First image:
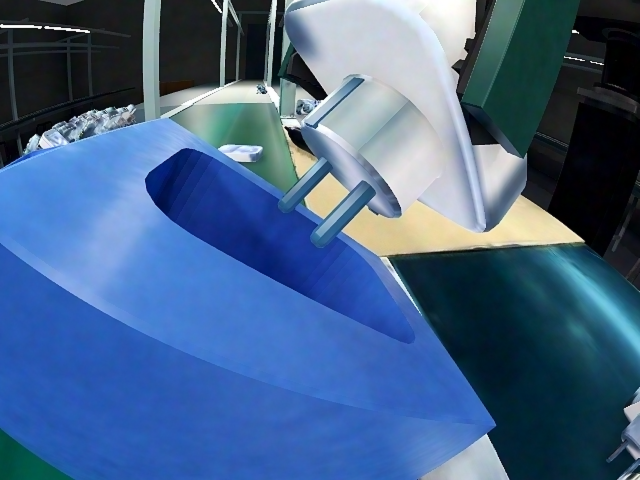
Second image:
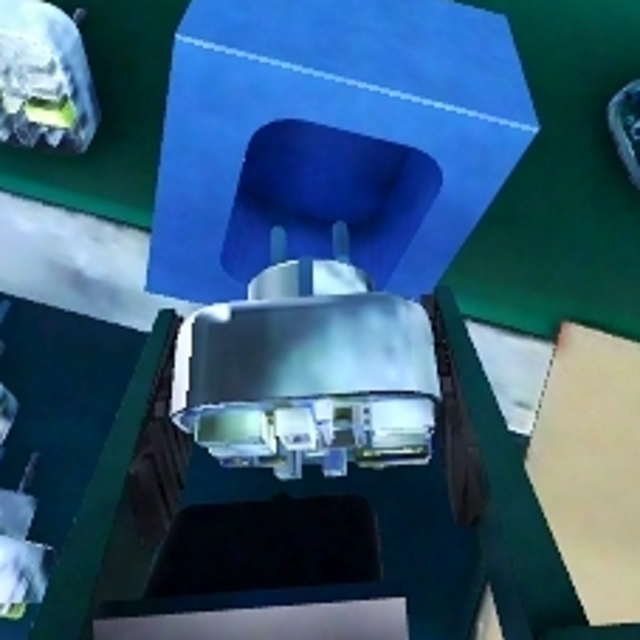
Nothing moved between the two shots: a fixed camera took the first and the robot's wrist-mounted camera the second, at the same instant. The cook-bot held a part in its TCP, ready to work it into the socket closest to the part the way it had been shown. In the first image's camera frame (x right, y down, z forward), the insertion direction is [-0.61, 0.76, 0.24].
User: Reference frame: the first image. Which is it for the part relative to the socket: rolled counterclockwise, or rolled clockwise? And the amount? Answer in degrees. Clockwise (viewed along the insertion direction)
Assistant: counterclockwise, 19°
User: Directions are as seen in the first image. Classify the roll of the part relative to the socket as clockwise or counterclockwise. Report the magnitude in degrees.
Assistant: counterclockwise, 19°
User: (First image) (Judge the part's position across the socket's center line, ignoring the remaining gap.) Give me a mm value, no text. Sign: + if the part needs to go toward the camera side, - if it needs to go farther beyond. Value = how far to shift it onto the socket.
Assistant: -6.0
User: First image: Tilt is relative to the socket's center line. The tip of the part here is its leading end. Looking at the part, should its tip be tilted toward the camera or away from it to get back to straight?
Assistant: away
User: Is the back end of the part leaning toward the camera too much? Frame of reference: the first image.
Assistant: No
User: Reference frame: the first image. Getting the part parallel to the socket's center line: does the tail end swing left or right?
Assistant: left
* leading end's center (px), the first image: (295, 225)
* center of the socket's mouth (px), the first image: (295, 237)
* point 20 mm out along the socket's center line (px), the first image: (340, 181)
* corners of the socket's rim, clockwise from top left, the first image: (122, 192), (191, 142), (364, 255), (429, 354)
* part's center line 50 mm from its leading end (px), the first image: (418, 101)
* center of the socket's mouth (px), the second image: (322, 225)
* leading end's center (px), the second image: (308, 225)
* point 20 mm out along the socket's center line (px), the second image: (317, 278)
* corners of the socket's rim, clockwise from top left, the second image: (256, 108), (458, 158), (370, 312), (214, 278)
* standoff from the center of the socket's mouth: 4.3 mm
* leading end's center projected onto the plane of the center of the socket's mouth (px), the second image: (310, 214)
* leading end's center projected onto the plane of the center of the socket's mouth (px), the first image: (286, 238)
